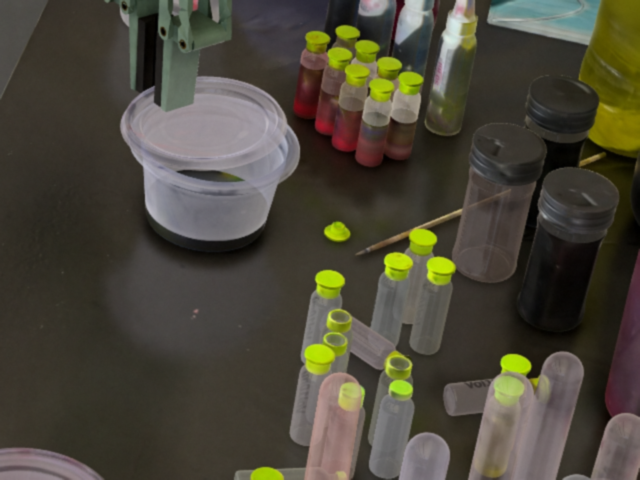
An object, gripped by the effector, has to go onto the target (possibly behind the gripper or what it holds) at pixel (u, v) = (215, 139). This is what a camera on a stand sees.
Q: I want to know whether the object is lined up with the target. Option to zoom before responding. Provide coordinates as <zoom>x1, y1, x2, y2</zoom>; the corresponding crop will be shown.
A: <zoom>20, 0, 410, 390</zoom>
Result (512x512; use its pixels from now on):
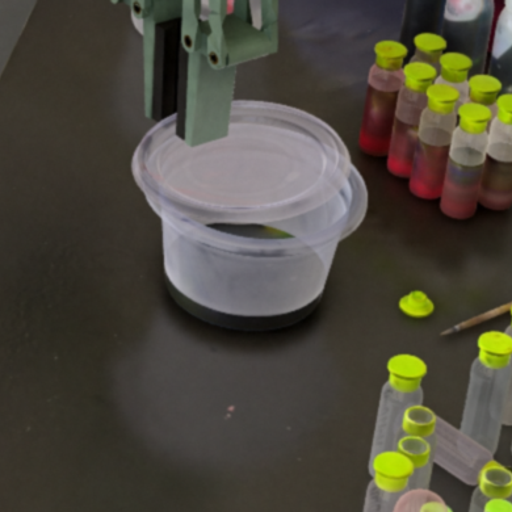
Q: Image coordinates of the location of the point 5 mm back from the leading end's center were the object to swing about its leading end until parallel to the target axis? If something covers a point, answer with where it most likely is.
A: (242, 156)
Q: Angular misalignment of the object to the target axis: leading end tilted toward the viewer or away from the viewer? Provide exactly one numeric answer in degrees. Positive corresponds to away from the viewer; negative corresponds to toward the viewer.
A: -0.2
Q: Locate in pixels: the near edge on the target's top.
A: (248, 247)
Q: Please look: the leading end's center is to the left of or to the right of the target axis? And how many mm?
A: 8 mm left
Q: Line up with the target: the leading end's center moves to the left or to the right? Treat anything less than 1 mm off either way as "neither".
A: right
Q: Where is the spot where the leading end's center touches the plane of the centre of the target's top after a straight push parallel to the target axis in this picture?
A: (239, 180)
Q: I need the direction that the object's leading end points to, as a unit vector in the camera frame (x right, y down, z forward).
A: [-0.02, 0.81, 0.58]
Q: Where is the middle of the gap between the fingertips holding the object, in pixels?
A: (186, 120)
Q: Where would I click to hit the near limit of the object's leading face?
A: (233, 225)
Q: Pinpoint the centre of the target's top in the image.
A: (256, 183)
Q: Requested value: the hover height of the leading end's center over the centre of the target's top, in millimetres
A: 8
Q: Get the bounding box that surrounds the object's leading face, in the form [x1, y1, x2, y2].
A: [131, 108, 350, 226]
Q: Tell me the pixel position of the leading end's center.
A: (241, 165)
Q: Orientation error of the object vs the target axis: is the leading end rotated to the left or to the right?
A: right
